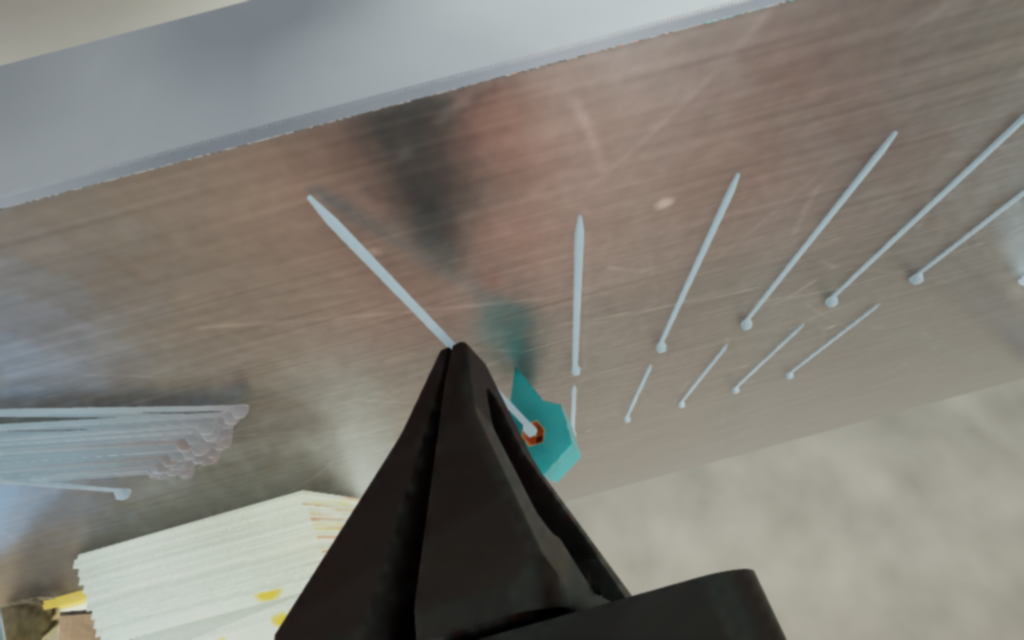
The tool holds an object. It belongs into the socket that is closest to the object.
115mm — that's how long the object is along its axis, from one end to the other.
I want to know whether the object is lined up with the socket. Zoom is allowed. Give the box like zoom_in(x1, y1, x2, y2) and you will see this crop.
zoom_in(480, 370, 580, 470)
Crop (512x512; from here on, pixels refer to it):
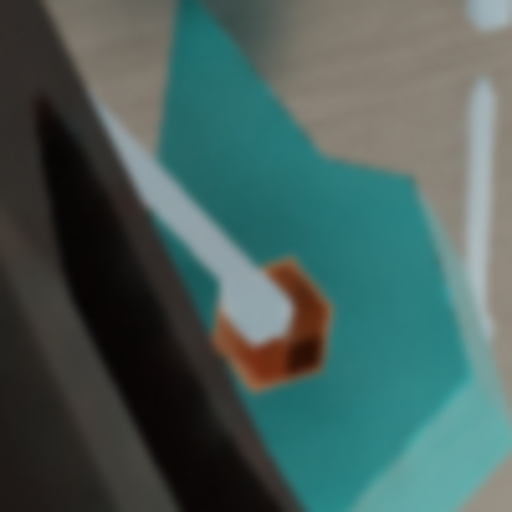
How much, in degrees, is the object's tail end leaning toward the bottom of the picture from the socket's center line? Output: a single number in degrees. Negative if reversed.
-13
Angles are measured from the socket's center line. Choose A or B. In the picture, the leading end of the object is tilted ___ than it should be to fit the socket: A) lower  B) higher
A
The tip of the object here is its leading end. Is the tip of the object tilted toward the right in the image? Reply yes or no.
yes
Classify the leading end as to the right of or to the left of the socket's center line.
right
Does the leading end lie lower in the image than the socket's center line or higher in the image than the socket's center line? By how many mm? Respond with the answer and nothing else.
lower, 2.3 mm
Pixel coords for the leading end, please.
(271, 322)
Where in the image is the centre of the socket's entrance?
(271, 324)
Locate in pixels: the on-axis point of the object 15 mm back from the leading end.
(187, 236)
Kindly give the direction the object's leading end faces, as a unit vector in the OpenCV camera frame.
[0.41, 0.57, 0.71]
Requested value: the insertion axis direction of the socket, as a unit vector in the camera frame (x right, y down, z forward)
[0.23, 0.40, 0.89]
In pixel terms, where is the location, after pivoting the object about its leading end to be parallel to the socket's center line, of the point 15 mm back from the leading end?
(229, 281)
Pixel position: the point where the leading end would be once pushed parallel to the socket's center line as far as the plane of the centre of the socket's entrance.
(303, 353)
